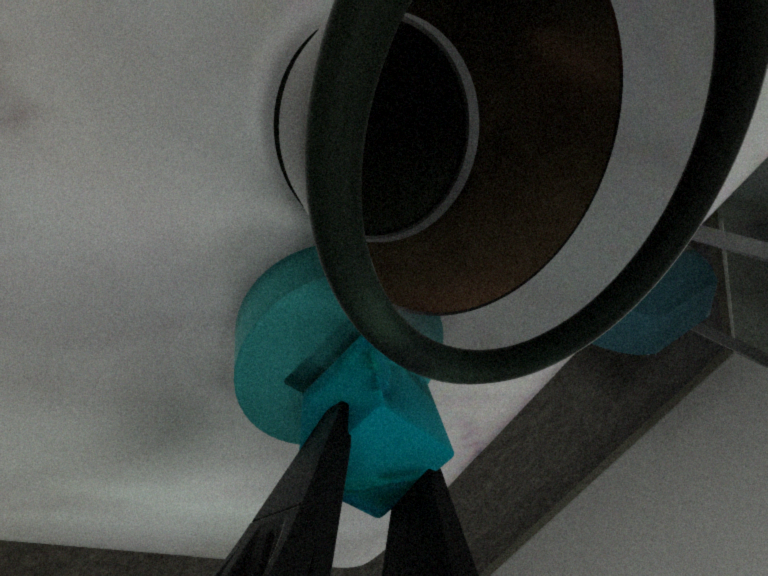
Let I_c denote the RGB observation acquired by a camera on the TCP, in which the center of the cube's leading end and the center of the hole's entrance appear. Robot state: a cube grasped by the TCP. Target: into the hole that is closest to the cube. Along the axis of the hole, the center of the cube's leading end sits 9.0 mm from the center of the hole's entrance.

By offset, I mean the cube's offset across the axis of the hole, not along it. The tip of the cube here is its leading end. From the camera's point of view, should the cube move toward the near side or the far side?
Toward the near side.
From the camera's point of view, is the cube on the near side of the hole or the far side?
The far side.
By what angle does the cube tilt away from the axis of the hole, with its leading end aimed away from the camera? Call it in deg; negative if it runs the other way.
7
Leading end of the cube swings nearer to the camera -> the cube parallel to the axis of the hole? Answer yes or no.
yes
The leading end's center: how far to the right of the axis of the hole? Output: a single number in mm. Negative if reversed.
2.8
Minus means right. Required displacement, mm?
2.8 mm
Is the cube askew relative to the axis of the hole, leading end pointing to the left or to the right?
right
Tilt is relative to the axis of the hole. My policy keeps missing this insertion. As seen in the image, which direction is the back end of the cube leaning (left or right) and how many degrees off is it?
Left, 8 degrees
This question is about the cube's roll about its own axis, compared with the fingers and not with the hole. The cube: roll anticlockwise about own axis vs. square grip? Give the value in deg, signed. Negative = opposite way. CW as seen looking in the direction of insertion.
-9
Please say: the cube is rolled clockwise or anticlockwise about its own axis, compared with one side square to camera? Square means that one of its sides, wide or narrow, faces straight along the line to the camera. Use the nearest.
anticlockwise
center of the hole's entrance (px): x=350, y=368
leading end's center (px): x=365, y=384
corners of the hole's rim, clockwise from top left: x=279, y=380, x=356, y=309, x=412, y=358, x=346, y=418
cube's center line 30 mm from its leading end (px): x=377, y=441
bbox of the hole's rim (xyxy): [279, 309, 412, 418]
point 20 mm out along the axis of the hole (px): x=364, y=401
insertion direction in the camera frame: [-0.36, -0.44, 0.82]
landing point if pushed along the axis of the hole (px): x=358, y=371
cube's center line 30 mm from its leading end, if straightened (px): x=391, y=442
